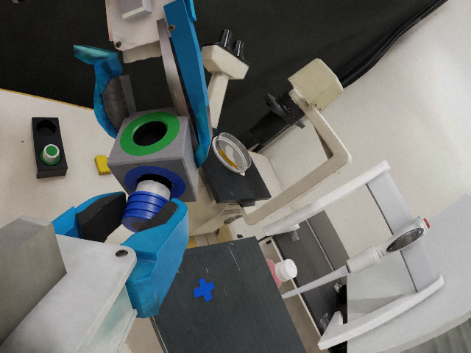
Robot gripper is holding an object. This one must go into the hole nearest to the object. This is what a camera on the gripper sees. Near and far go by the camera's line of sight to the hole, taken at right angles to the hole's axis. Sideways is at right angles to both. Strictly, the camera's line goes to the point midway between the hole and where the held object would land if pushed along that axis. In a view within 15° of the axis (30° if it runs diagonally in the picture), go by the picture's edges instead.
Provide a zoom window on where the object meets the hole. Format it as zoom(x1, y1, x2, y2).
zoom(120, 140, 220, 240)
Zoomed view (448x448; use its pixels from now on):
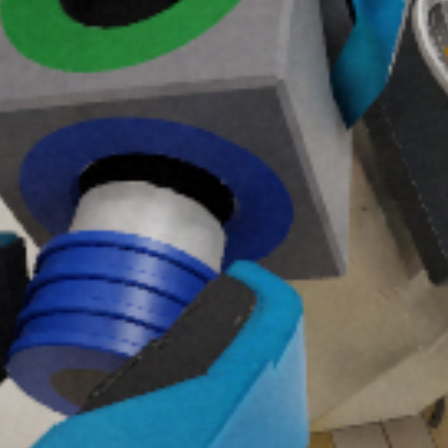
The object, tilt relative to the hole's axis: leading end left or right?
Right
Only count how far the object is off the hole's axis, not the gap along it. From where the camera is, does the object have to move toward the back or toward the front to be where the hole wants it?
front
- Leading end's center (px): (151, 223)
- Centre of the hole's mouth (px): (154, 205)
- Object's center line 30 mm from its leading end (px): (119, 353)
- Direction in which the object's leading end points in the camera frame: [0.02, -0.80, 0.60]
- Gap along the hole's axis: 2 mm
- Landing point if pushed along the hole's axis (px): (153, 215)
